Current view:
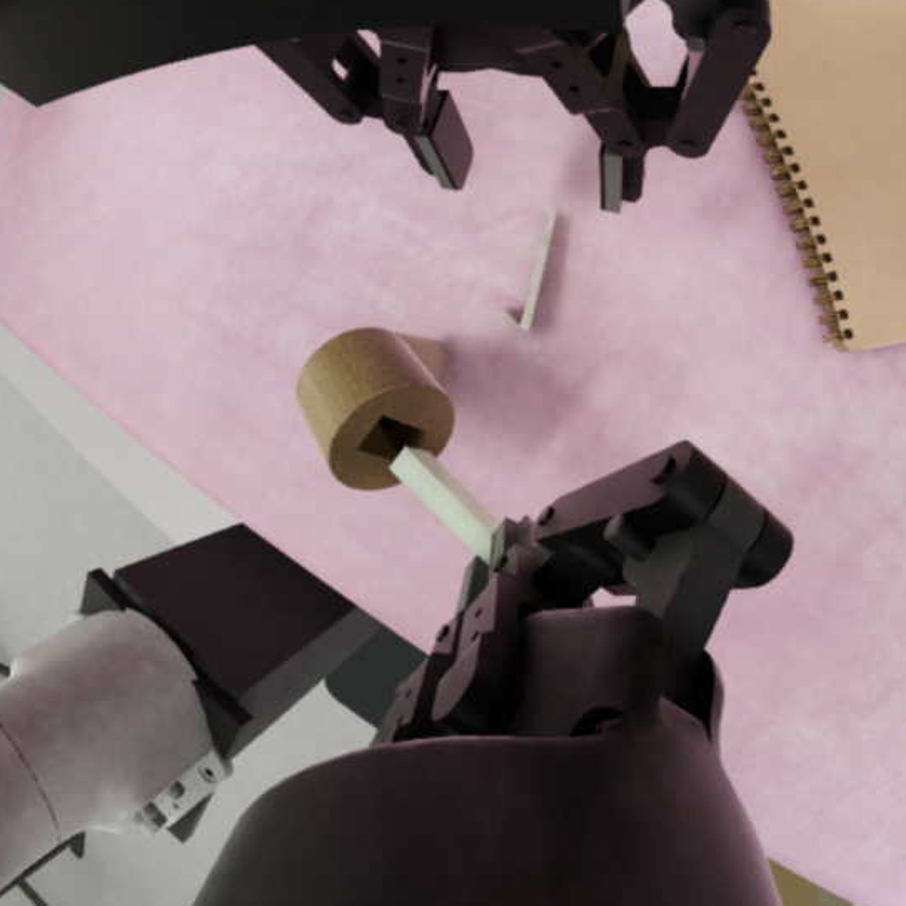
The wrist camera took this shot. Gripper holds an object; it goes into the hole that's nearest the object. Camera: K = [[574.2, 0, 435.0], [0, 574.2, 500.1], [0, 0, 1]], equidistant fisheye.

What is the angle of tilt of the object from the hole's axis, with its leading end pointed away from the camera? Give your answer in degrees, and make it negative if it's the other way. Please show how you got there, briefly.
If it were straight, the object would be seen about 52° from end-on
It's seen about 65° from end-on
Its rear end leans 65 - 52 = 13° away from the camera, so its leading end points toward the camera
Answer: -13

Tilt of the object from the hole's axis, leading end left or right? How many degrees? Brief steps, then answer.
Leading end at (409, 459)
30 mm back along its center line: (469, 515)
If it were straight, that would be at (449, 520)
The difference has a component of 20.0 px right
At about 3.01 px/mm, that's 20.0 / 3.01 = 6.6 mm
Its rear end leans asin(6.6 / 30) = 13° that way, so its leading end points left
Answer: Left, 13 deg

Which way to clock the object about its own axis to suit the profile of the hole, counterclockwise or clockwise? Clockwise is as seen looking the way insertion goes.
Counterclockwise

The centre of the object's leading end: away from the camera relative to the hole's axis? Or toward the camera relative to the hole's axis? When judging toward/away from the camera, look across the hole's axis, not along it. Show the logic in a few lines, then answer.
Leading end at (409, 459), hole at (394, 441)
Gap along the axis ≈ 5.9 mm
Pushed straight in, it lands at (402, 449)
Its miss has a component of 11.4 px away from the camera
Scale that way ≈ 1.79 px/mm
Offset = 11.4 / 1.79 = 6.4 mm
Answer: Away

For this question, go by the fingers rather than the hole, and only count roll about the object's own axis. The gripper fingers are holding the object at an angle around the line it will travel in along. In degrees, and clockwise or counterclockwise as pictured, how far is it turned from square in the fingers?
5 degrees, clockwise

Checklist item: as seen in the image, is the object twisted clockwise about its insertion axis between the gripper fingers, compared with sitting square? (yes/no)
Yes

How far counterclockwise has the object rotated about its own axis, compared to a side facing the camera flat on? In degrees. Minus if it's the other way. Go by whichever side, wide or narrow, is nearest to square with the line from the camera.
14
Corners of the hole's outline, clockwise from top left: (382, 415), (430, 433), (404, 464), (356, 449)
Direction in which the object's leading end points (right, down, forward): [-0.68, -0.65, 0.34]
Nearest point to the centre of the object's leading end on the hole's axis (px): (401, 452)
